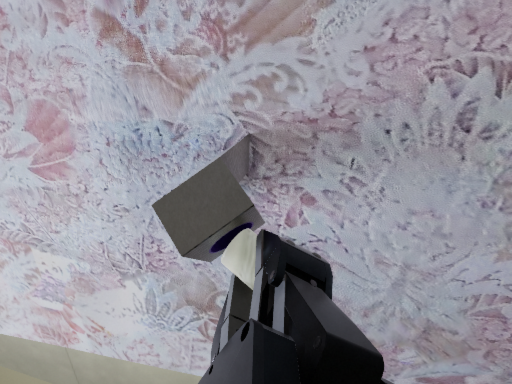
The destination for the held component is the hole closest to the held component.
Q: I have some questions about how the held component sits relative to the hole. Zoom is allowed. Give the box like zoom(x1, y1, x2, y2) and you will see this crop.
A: zoom(170, 200, 270, 300)
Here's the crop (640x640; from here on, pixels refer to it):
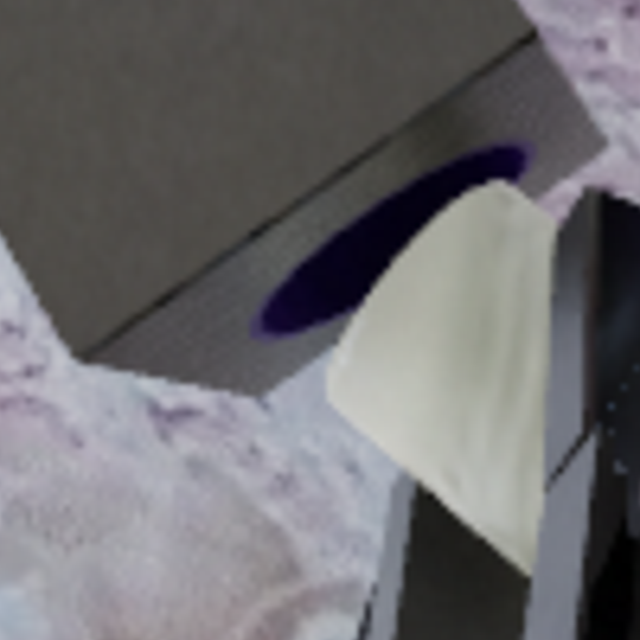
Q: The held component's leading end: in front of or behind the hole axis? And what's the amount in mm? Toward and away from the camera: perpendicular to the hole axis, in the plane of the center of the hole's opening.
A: Can't tell exactly from this view: probably between 2 mm in front and 9 mm behind. I'd look again from closer, or from another side.
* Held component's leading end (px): (412, 284)
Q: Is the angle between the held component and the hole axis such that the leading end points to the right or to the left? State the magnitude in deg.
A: 16.1° left
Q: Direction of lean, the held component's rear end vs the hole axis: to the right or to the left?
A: Right
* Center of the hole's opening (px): (395, 241)
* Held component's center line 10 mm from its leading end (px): (493, 352)
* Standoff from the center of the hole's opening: 4 mm
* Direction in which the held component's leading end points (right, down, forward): [-0.77, -0.58, 0.27]
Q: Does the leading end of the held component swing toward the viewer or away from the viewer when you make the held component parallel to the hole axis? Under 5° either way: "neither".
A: neither
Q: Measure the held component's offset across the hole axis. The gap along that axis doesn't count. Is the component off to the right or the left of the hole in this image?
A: The left
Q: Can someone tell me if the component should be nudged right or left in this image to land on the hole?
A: It should be nudged right.
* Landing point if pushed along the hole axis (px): (389, 250)
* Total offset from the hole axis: 2 mm
